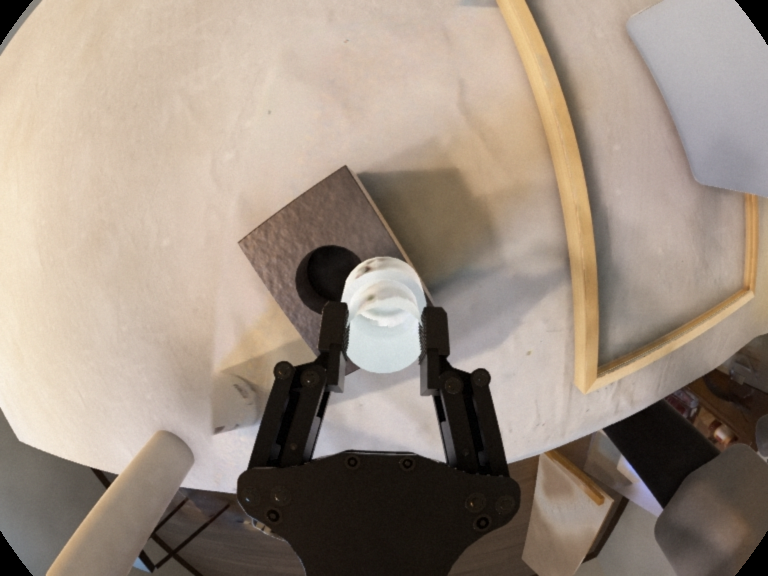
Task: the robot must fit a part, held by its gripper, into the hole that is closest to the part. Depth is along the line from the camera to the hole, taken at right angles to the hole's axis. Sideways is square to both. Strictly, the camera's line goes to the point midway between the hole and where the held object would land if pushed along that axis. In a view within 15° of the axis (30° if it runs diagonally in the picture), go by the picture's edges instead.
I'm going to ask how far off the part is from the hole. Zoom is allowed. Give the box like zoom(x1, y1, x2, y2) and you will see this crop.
zoom(260, 200, 560, 500)
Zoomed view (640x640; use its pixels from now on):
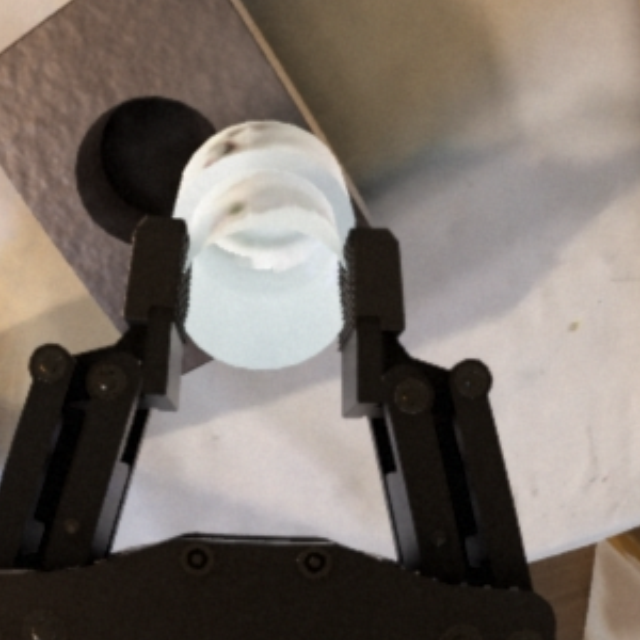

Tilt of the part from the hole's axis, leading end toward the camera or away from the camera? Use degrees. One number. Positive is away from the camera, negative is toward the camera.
-8

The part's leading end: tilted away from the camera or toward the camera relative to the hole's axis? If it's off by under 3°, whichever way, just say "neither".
Toward

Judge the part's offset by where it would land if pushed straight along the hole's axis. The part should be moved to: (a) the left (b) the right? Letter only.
a

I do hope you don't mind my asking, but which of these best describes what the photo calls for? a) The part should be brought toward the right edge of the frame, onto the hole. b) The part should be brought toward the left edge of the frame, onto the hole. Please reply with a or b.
b

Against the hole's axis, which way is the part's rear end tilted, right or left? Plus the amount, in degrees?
Right, 4°

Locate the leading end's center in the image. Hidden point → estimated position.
(262, 194)

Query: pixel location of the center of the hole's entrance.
(150, 174)

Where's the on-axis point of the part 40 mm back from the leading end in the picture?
(261, 288)

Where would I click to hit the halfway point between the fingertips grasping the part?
(267, 231)

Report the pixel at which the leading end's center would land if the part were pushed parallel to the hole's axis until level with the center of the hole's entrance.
(262, 182)
